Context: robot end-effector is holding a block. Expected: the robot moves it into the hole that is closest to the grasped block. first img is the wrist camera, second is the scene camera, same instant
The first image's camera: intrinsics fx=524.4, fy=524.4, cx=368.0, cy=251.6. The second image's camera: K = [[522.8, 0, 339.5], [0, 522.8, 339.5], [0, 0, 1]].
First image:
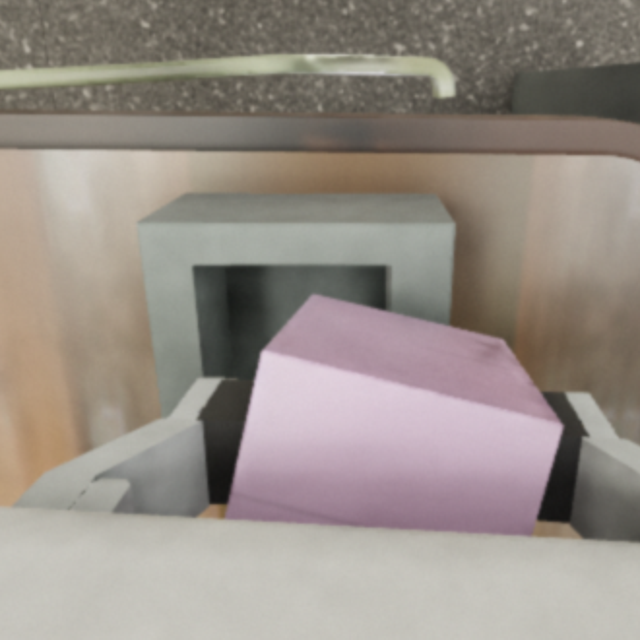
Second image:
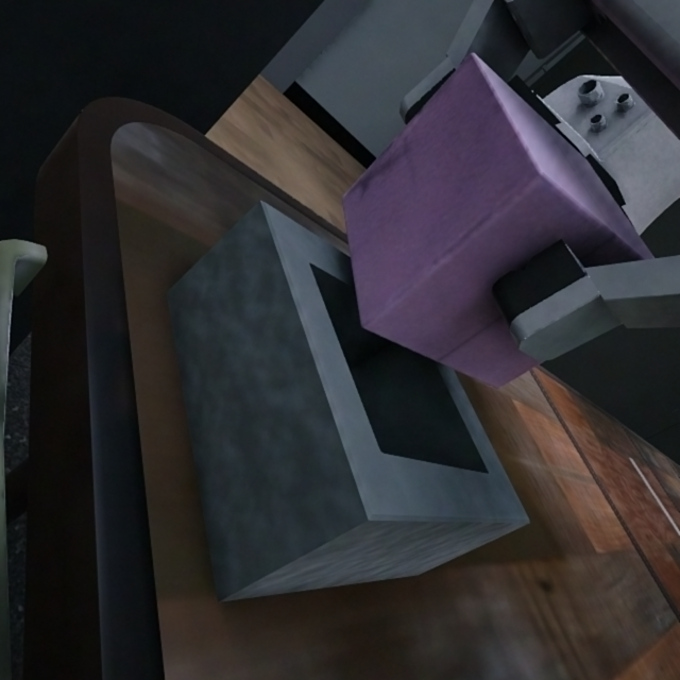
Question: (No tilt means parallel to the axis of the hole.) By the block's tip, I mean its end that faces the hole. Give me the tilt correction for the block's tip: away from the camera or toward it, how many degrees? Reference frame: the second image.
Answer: Toward the camera, 12°
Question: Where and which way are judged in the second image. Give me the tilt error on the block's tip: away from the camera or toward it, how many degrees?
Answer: Away from the camera, 12°
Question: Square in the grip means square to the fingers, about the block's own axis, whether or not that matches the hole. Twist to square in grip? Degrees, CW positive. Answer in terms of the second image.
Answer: -12°
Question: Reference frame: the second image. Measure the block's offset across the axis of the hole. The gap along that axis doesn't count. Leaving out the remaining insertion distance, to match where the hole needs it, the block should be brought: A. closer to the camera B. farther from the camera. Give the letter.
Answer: A
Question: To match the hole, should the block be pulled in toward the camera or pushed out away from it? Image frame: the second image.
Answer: Pulled in
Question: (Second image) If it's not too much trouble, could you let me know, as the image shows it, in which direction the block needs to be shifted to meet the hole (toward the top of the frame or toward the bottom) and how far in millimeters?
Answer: Toward the bottom of the frame, 14.9 mm
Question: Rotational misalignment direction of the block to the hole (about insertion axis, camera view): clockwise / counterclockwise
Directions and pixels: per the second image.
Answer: clockwise
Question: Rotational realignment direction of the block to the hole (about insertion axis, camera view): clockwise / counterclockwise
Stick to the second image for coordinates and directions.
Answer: counterclockwise
